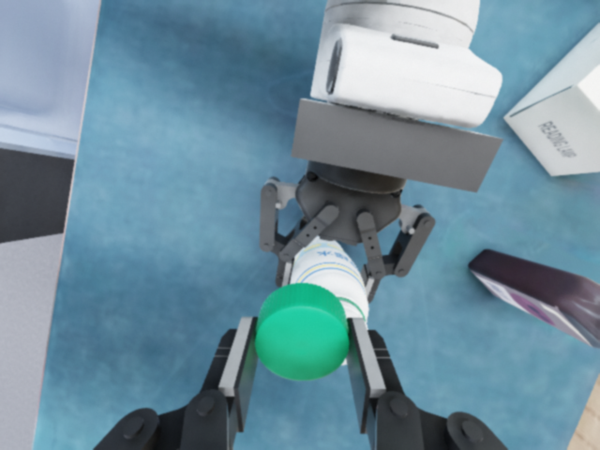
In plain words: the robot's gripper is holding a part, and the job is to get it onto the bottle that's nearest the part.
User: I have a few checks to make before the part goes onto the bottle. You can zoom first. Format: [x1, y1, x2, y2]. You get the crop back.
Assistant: [150, 170, 400, 420]
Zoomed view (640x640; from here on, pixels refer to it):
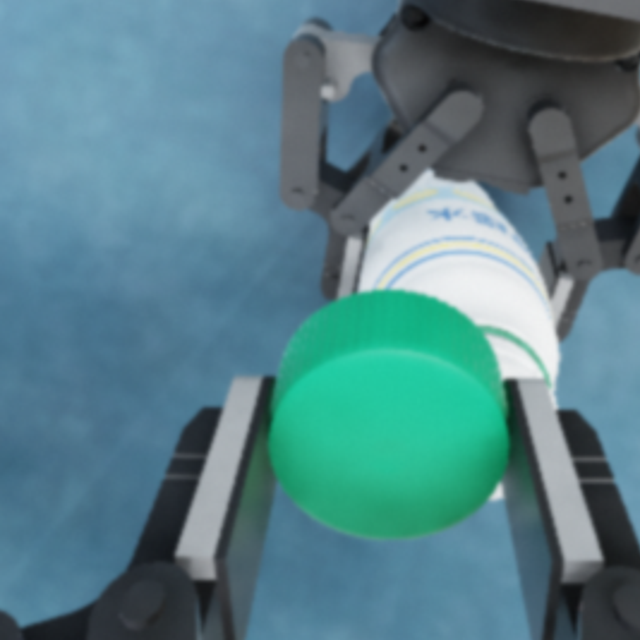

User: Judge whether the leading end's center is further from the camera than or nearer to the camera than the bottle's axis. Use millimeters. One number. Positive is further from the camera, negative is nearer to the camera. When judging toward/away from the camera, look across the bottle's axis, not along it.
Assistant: -25.4

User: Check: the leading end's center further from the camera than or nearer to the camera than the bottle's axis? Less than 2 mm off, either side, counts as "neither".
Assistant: Nearer

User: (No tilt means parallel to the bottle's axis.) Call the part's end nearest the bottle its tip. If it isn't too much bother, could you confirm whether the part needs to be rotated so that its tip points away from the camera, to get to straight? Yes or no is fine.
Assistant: Yes

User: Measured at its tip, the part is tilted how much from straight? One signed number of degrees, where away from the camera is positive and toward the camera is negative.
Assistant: -13°
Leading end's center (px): (389, 384)
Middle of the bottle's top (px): (483, 432)
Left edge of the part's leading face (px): (280, 396)
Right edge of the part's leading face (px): (500, 372)
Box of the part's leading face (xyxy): [278, 287, 500, 471]
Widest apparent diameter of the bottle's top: 152 px
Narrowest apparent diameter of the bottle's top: 142 px
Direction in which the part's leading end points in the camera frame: [0.02, -0.33, 0.94]
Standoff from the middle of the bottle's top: 23.3 mm
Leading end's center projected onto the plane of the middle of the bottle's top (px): (389, 336)
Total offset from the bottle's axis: 31.0 mm
